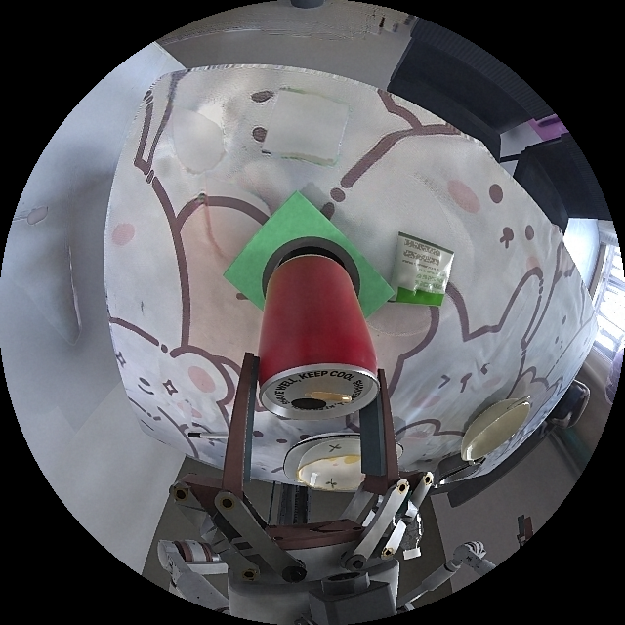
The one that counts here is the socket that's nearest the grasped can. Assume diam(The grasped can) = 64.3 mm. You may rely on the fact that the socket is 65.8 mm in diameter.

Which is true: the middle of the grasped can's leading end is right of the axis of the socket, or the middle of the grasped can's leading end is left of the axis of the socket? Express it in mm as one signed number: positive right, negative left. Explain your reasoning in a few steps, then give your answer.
Leading end at (309, 290), socket at (310, 286)
Gap along the axis ≈ 11.5 mm
Pushed straight in, it lands at (310, 286)
Its miss has a component of 0.7 px left
Scale that way ≈ 1.23 px/mm
Offset = 0.7 / 1.23 = 0.6 mm
So: -0.6
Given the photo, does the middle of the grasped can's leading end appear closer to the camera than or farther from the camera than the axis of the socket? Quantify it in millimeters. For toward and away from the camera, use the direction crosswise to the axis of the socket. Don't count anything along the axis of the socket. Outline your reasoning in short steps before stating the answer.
Leading end at (309, 290), socket at (310, 286)
Gap along the axis ≈ 11.5 mm
Pushed straight in, it lands at (310, 286)
Its miss has a component of 0.3 px closer to the camera
Scale that way ≈ 1.17 px/mm
Offset = 0.3 / 1.17 = 0.3 mm
So: Closer, 0.3 mm
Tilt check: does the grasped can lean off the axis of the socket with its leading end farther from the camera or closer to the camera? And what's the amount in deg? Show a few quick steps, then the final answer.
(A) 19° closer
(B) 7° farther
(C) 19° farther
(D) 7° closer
If it were straight, the grasped can would be seen about 18° from end-on
It's seen about 37° from end-on
Its tail end leans 37 - 18 = 19° farther from the camera, so its leading end points closer to the camera
So: A
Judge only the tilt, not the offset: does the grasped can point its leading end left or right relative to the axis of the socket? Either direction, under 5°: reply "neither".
Left
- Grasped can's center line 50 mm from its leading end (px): (314, 340)
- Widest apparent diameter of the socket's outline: 80 px
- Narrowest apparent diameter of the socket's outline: 76 px
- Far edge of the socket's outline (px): (306, 322)
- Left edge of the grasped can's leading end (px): (268, 289)
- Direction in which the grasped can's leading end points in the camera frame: [-0.07, -0.67, 0.74]
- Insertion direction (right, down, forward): [0.02, -0.40, 0.92]
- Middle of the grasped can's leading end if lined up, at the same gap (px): (310, 290)
